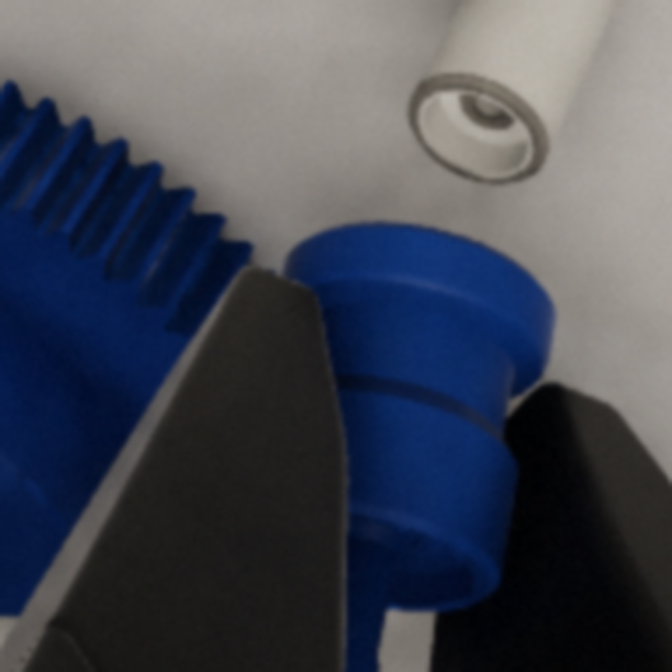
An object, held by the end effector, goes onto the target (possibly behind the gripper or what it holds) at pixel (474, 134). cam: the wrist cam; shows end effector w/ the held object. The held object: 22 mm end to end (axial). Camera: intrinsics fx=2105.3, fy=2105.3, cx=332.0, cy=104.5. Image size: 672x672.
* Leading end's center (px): x=419, y=289
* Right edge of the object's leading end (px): x=553, y=325
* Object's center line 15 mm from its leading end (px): x=363, y=560
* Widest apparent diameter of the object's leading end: 279 px
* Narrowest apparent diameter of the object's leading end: 127 px
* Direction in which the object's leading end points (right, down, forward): [0.20, -0.83, 0.52]
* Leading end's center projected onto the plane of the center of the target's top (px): x=499, y=124
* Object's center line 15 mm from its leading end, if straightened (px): x=308, y=519
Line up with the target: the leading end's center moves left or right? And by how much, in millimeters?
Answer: Left, 1 mm
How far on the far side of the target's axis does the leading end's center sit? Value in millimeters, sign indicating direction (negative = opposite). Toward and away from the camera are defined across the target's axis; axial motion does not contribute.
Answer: -2
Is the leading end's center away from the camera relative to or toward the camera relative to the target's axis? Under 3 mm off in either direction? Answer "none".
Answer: none
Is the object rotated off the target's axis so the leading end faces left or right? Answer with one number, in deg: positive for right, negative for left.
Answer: -13
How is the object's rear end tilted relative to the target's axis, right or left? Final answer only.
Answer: Right
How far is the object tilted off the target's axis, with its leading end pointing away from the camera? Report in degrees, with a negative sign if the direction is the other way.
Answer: -8
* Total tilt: 15°
